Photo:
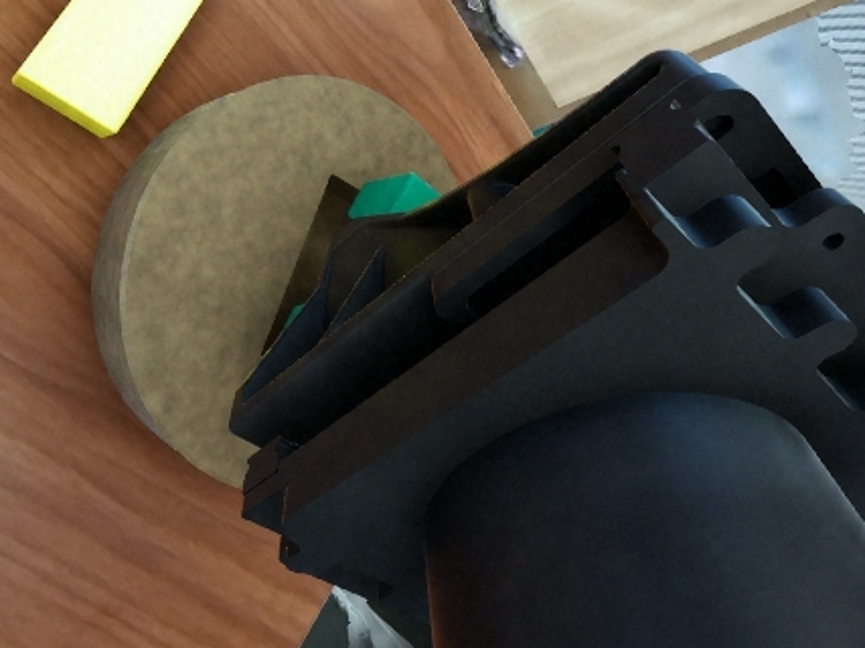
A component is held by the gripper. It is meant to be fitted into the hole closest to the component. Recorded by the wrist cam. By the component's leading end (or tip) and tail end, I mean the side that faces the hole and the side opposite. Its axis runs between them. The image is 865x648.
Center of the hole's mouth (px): [334, 277]
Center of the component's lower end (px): [355, 281]
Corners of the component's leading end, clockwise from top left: [364, 181], [425, 227], [345, 387], [272, 344]
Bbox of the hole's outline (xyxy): [259, 173, 396, 383]
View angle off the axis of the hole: 34.8°
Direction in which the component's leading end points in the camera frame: [-0.52, 0.10, 0.85]
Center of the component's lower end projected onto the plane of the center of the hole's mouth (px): [342, 279]
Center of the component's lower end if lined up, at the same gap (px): [347, 279]
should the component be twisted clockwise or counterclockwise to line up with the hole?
counterclockwise
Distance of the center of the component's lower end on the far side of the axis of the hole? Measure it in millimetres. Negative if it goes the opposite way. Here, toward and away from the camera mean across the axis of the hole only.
3.3
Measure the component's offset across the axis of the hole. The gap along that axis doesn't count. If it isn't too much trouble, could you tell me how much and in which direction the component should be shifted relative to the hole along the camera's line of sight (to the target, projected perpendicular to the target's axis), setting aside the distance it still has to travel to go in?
3.3 mm toward the camera
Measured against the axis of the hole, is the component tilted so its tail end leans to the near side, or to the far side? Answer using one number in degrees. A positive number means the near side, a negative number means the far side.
8.2
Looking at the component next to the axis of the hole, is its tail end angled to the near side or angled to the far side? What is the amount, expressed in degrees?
8.2° to the near side
